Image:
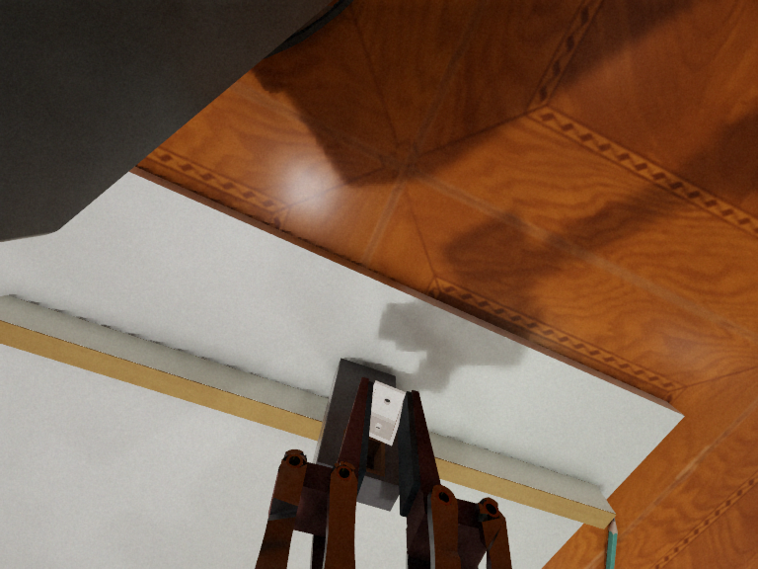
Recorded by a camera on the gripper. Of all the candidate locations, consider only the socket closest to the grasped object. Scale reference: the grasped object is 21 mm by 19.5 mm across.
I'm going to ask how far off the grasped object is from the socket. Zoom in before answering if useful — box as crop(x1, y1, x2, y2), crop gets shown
crop(310, 390, 430, 510)
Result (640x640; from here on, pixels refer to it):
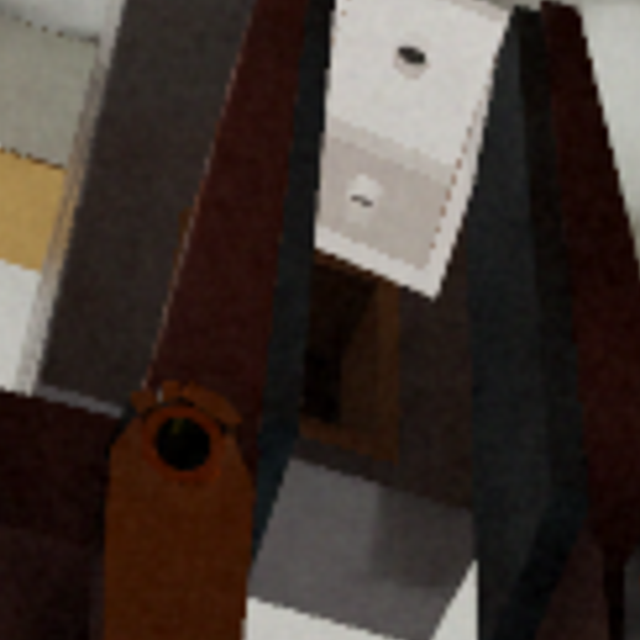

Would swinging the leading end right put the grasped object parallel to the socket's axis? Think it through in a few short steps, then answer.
Leading end at [363, 196]
20 mm back along its center line: [413, 47]
If it were straight, that would be at [429, 54]
The difference has a component of 17.3 px left
At about 9.56 px/mm, that's 17.3 / 9.56 = 1.8 mm
Its tail end leans asin(1.8 / 20) = 5° that way, so its leading end points right
Answer: No

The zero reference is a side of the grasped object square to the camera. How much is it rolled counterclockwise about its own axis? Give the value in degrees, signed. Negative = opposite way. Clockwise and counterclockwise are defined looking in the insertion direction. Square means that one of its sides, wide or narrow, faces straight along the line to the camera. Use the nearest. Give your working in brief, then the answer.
Across its leading end, its midline runs from [275, 158] to [452, 234]
Square to the camera, that would run from [274, 159] to [453, 233]
So it's rolled about 1° clockwise
Answer: -1

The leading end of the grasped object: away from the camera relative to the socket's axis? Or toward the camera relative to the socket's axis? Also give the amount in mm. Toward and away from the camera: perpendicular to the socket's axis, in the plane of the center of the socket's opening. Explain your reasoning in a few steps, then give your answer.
Leading end at [363, 196], socket at [285, 327]
Gap along the axis ≈ 20.9 mm
Pushed straight in, it lands at [298, 335]
Its miss has a component of 0.7 px toward the camera
Scale that way ≈ 6.8 px/mm
Offset = 0.7 / 6.8 = 0.1 mm
Answer: Toward, 0.1 mm

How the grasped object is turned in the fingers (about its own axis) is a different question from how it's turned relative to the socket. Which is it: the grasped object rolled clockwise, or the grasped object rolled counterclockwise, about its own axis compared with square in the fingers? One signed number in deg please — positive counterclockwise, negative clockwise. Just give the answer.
-12

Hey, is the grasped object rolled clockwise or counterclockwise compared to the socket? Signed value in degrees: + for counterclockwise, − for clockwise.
-14

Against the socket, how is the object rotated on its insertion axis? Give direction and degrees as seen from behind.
Clockwise 14°

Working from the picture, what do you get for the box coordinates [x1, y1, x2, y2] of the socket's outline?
[180, 226, 379, 437]

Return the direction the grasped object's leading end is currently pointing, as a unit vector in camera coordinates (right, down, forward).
[-0.27, 0.92, 0.29]

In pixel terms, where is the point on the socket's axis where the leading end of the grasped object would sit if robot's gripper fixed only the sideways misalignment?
[349, 188]
